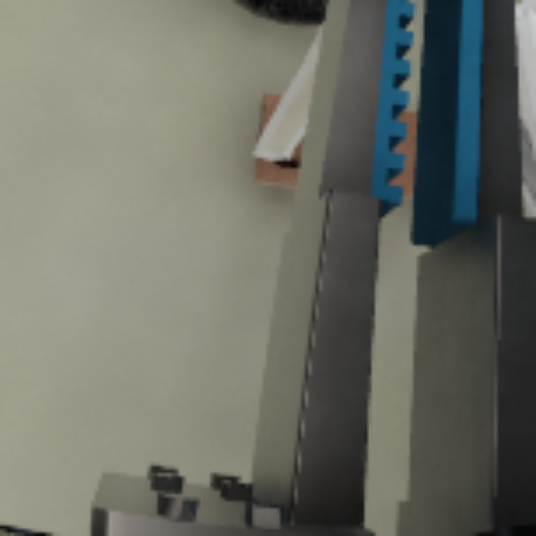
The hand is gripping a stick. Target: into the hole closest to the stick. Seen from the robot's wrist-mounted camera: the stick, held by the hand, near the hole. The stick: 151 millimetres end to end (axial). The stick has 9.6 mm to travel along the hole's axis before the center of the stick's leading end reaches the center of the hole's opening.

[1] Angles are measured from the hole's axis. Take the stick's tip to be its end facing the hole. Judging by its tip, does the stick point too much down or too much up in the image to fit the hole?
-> down
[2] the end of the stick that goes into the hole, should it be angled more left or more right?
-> right
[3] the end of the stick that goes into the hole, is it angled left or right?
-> left
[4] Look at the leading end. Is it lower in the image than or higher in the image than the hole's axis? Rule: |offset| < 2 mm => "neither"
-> neither
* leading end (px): [270, 156]
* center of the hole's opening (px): [291, 161]
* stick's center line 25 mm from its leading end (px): [286, 130]
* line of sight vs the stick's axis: 18°
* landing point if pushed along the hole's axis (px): [267, 159]
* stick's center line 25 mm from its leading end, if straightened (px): [280, 145]
